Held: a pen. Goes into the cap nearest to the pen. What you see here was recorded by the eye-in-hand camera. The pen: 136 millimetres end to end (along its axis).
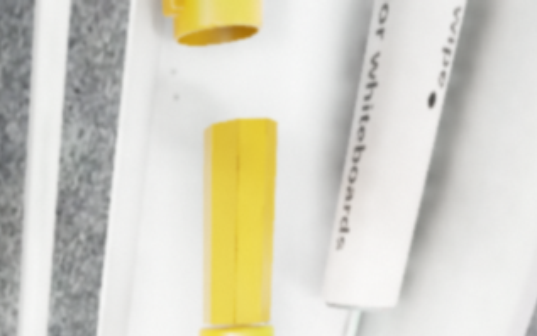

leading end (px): (240, 126)
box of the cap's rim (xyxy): [177, 25, 259, 45]
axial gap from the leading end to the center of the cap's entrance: 0.015 m
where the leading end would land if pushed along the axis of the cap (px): (241, 30)
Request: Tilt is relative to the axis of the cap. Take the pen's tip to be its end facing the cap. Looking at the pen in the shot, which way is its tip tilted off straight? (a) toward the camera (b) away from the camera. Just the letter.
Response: b
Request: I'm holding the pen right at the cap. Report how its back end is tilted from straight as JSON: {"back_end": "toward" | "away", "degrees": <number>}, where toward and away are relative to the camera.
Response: {"back_end": "toward", "degrees": 6}
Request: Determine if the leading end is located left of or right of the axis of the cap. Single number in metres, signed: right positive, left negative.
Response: 0.004
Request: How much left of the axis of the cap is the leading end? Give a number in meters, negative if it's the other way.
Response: -0.004
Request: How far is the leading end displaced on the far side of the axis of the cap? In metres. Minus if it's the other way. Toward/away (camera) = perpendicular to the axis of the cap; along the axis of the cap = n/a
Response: -0.002
